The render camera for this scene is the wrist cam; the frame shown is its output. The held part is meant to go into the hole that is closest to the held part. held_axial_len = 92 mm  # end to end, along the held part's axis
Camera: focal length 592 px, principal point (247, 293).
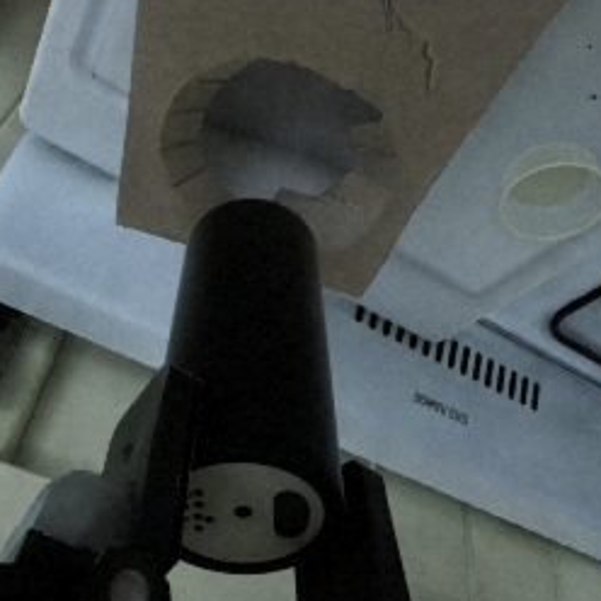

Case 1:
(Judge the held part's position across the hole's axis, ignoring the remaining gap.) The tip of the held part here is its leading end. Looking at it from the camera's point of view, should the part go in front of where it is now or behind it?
front

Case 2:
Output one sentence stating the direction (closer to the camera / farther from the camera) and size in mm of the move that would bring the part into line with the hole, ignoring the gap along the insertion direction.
Move it 3.1 mm closer to the camera.

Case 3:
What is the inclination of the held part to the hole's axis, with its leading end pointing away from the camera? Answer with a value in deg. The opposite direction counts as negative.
18

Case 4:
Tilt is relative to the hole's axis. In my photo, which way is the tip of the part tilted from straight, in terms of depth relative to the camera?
Away from the camera

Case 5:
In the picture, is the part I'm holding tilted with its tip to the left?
Yes

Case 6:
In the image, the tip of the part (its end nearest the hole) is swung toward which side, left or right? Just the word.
left

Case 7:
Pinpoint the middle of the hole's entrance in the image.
(277, 168)

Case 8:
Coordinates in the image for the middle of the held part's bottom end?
(251, 257)

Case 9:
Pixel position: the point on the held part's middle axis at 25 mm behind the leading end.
(249, 304)

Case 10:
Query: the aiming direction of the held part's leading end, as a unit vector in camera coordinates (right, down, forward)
[0.03, -0.56, 0.83]

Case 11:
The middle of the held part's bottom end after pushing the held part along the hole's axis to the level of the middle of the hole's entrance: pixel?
(271, 174)

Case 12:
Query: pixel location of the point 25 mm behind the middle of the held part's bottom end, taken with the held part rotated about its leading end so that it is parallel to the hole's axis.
(236, 321)
